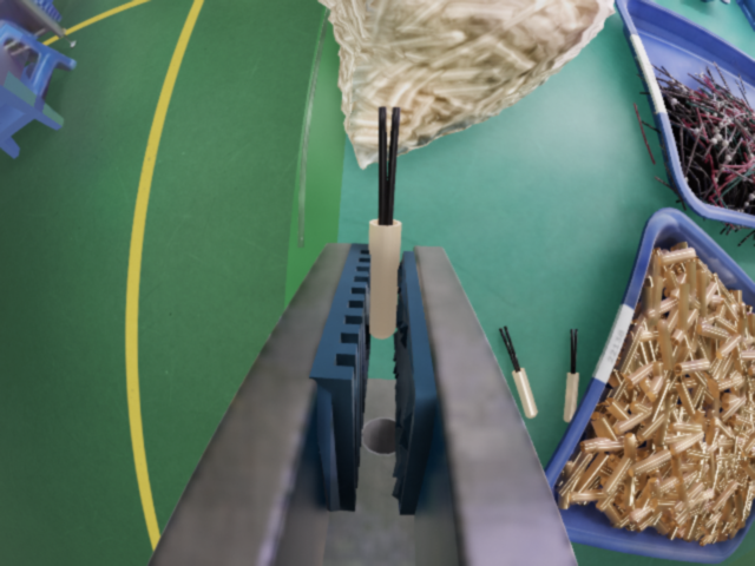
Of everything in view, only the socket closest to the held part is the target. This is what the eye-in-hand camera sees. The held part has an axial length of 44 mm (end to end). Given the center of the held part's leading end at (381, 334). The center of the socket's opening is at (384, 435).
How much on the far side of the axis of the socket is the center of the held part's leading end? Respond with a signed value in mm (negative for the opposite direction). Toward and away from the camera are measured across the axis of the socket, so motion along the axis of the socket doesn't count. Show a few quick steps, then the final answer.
Leading end at (381, 334), socket at (384, 435)
Gap along the axis ≈ 31.2 mm
Pushed straight in, it lands at (375, 428)
Its miss has a component of 6.7 px to the far side
Scale that way ≈ 3.03 px/mm
Offset = 6.7 / 3.03 = 2.2 mm
So: +2.2
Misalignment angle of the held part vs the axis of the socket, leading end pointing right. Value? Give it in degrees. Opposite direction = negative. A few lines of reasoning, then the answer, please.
Leading end at (381, 334)
30 mm back along its center line: (386, 184)
If it were straight, that would be at (389, 188)
The difference has a component of 3.2 px left
At about 5.9 px/mm, that's 3.2 / 5.9 = 0.5 mm
Its tail end leans asin(0.5 / 30) = 1° that way, so its leading end points right
So: +1
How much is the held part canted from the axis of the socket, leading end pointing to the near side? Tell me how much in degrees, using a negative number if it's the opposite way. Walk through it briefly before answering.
If it were straight, the held part would be seen about 52° from end-on
It's seen about 59° from end-on
Its tail end leans 59 - 52 = 7° to the far side, so its leading end points to the near side
So: +7
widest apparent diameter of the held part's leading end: 28 px
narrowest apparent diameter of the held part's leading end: 14 px
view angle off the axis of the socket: 36°
